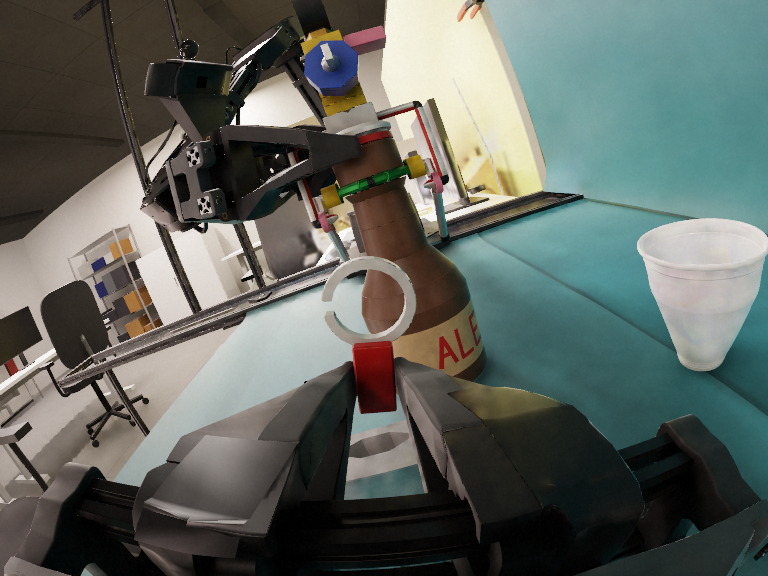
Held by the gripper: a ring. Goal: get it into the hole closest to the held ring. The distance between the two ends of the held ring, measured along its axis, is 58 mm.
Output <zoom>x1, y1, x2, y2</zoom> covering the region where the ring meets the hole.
<zoom>230, 210, 530, 510</zoom>
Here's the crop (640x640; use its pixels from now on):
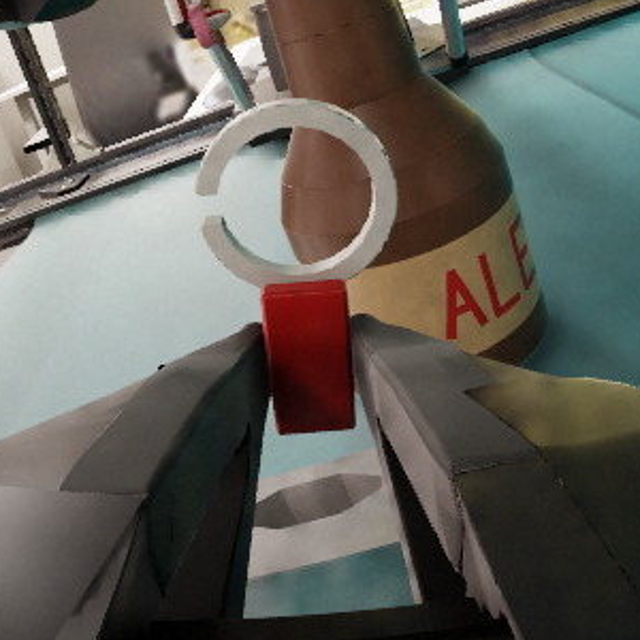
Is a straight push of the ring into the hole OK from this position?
Not yet. Swing the ring's rear end 14 degrees left and 6 degrees to the far side, pivoting on its lower end. Shift the ring 7.6 mm left and 2.2 mm to the far side. Then guide it straight in.
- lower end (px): (315, 417)
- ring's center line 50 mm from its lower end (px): (291, 150)
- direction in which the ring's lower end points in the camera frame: [0.07, 0.95, 0.31]
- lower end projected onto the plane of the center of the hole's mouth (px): (348, 491)
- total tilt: 15 degrees
